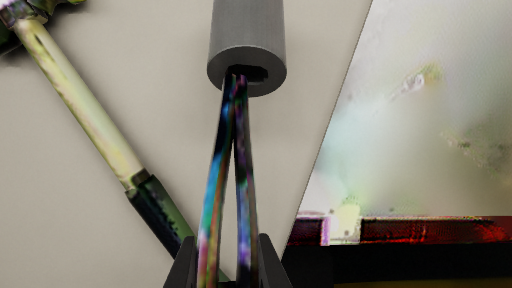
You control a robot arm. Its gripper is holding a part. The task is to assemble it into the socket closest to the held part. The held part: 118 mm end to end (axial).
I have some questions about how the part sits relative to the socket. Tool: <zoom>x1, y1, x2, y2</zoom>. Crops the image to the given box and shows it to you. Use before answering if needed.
<zoom>120, 30, 290, 200</zoom>
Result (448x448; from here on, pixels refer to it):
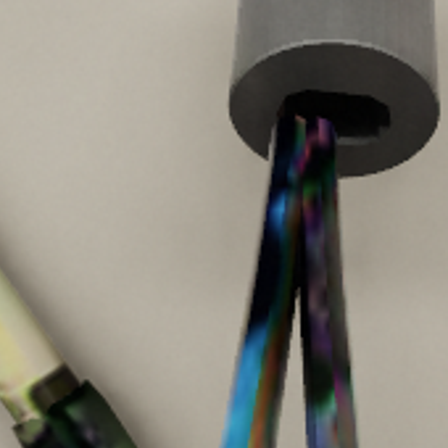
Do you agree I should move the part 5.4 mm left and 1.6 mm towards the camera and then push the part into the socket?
No. That move goes the wrong way. Swing the part's back end 5.6 deg towards the camera, pivoting on its leading end. Move the part 5.4 mm right and 1.6 mm towards the camera. Then push it straight in.
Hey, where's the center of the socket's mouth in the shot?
[334, 119]
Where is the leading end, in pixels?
[304, 131]
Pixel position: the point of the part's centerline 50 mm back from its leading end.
[293, 400]
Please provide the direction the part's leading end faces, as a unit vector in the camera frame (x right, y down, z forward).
[0.01, -0.94, 0.33]
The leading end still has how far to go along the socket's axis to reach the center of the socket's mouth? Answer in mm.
1.8 mm
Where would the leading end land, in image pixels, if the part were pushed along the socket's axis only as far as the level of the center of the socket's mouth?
[304, 123]
